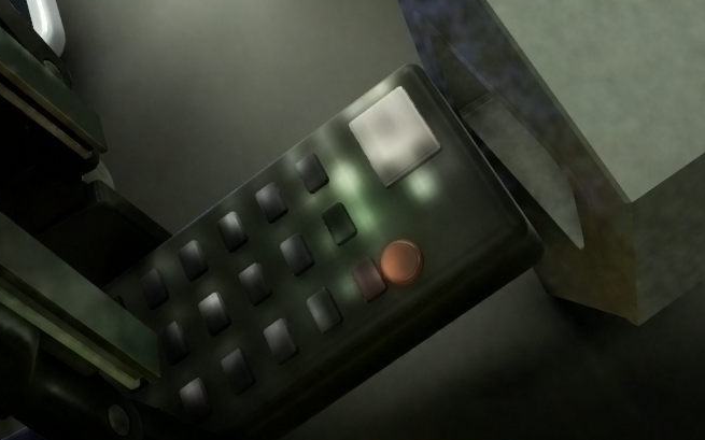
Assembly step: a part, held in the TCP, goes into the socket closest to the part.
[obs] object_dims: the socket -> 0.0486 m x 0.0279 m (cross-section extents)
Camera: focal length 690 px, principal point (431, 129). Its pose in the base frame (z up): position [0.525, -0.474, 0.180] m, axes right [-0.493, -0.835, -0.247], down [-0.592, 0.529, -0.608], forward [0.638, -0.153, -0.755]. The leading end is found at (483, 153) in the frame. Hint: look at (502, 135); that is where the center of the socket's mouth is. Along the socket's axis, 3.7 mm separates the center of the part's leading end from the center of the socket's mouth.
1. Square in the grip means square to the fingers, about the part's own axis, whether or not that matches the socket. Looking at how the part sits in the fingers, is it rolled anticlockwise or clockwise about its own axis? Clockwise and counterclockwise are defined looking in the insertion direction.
clockwise
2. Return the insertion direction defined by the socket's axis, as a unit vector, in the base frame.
[0.00, -1.00, 0.00]
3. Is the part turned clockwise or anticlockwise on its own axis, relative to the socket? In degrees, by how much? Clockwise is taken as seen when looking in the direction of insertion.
12.3° clockwise
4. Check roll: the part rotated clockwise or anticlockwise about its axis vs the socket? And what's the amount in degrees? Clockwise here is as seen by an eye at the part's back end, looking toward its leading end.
12.3° clockwise
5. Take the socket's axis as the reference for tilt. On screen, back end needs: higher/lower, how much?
Higher, 2.2°
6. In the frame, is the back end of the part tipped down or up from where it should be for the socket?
down
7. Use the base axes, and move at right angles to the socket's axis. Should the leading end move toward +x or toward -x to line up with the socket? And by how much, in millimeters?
3.5 mm -x
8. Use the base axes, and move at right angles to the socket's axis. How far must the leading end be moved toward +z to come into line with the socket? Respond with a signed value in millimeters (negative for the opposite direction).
6.3
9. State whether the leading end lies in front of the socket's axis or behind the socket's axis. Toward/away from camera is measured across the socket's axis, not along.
behind
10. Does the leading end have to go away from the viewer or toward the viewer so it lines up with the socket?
toward
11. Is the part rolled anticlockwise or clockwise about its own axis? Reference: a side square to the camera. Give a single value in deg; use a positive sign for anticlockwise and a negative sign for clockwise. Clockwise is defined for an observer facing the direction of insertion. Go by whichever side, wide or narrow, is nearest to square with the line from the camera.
23.6
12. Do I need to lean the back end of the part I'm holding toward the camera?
Yes.
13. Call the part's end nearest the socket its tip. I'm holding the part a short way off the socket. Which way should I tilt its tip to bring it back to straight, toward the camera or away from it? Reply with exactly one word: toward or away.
away
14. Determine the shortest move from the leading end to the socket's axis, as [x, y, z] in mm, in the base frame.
[-3.5, 0.0, 6.3]
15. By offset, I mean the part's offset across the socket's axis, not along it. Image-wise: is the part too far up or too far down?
Too far down
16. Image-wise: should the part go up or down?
Up
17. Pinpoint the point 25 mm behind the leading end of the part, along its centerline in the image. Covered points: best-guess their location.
(385, 222)
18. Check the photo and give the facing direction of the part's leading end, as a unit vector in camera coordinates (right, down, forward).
[0.81, -0.58, -0.08]
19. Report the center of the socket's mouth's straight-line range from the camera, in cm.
13.7 cm
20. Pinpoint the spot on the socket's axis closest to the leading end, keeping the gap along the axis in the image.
(486, 145)
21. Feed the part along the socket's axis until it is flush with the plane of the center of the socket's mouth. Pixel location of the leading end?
(498, 144)
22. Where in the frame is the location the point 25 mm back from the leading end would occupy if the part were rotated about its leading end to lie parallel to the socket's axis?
(380, 220)
